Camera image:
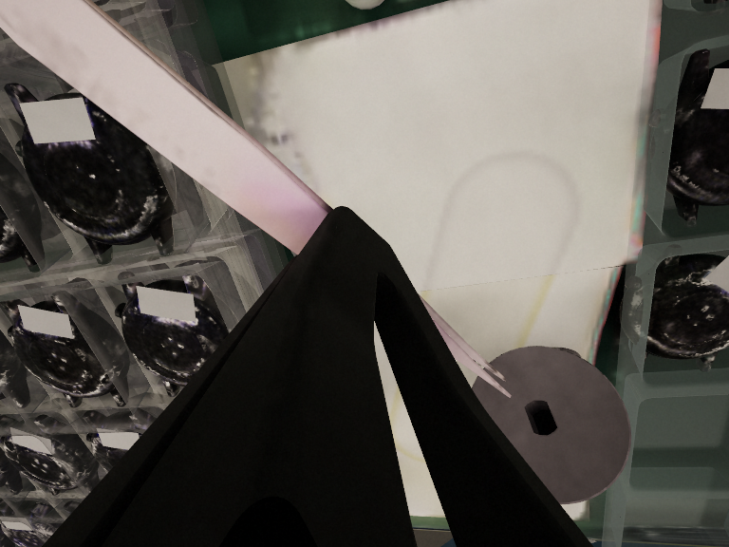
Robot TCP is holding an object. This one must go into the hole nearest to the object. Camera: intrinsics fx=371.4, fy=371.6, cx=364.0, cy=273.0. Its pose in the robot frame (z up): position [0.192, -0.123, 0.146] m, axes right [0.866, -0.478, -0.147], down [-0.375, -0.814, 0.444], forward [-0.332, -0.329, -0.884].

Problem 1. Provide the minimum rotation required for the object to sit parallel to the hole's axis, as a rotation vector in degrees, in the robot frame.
[15, 7, -11]
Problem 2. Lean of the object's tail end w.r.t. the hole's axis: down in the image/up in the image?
up
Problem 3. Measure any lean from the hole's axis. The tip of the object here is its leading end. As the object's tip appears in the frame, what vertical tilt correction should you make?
Tip tilted up
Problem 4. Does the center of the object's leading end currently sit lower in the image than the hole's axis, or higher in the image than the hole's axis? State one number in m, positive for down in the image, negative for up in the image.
-0.0060
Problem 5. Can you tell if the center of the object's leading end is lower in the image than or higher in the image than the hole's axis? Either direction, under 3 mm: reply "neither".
higher
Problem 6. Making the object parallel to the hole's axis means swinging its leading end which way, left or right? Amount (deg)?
left, 15 degrees
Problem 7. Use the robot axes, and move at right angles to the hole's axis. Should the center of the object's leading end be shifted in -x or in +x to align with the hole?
+x
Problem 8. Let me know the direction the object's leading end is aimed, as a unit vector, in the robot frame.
[0.22, -0.93, -0.30]
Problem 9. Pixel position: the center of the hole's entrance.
(540, 417)
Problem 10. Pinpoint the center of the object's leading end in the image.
(507, 387)
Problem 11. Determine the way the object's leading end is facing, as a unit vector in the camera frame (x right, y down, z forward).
[0.68, 0.54, 0.50]
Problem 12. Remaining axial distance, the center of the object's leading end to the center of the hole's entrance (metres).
Unclear from nearly end-on: about 0.0100 to 0.0240 m. A look from the side would settle it.
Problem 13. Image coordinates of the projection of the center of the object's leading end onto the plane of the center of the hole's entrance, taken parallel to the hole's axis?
(517, 398)
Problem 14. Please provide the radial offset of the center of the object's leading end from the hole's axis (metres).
0.0081 m
